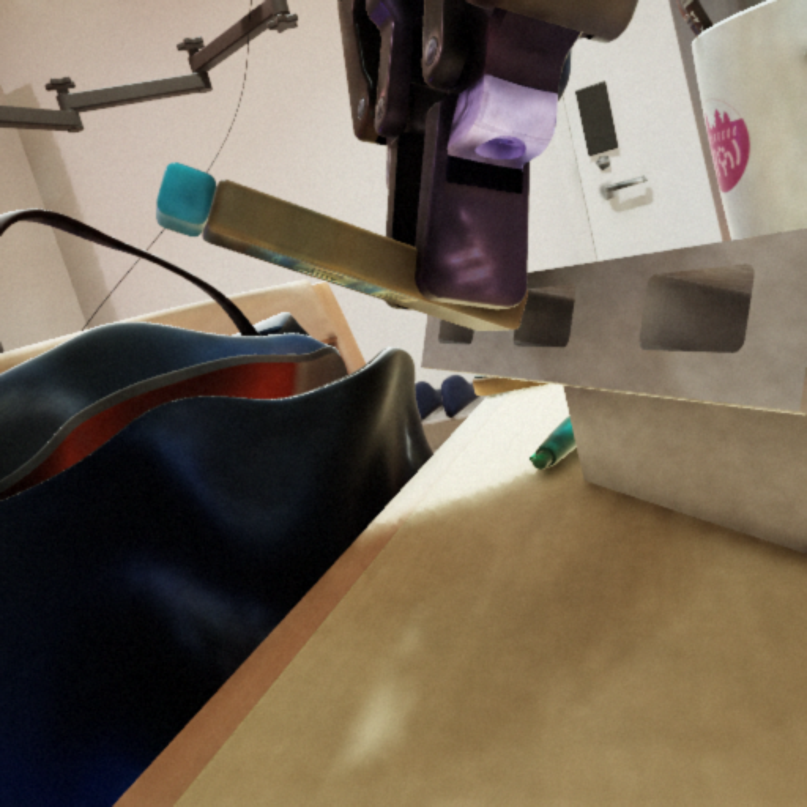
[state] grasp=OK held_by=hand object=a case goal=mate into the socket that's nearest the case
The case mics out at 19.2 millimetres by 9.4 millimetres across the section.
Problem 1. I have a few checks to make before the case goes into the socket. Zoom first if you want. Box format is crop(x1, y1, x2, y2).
crop(260, 0, 700, 440)
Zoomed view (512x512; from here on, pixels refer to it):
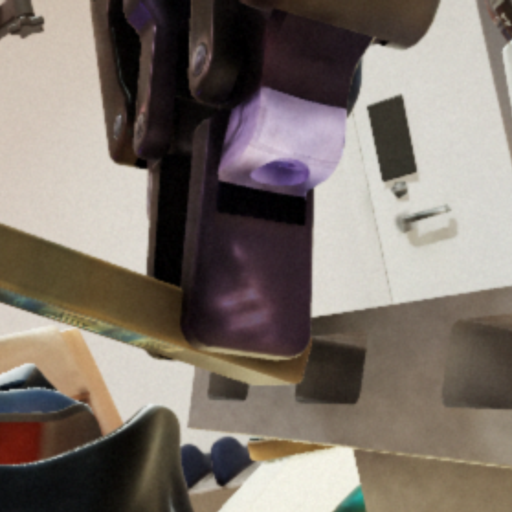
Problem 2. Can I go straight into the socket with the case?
Not yet. Swing the case's rear end 9° toward the bottom of the picture and 2° nearer to the camera, pivoting on its leading end. Move the case 3.3 mm nearer to the camera. Then slide it straight in.
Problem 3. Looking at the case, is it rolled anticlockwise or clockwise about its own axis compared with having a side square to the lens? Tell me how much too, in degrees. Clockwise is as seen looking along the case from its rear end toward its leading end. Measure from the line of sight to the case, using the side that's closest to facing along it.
anticlockwise, 11°
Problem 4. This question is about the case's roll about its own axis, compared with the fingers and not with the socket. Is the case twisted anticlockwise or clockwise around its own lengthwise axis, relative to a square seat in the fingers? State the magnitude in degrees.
clockwise, 1°
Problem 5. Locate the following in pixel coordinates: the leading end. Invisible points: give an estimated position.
[285, 362]
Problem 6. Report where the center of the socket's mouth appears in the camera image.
[328, 368]
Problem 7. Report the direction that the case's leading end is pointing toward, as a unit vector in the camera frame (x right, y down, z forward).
[0.91, 0.25, 0.35]
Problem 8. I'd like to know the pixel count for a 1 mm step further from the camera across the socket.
2.8
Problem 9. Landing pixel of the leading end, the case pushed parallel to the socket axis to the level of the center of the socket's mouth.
[319, 368]
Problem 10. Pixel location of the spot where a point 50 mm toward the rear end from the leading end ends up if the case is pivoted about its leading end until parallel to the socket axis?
[24, 320]
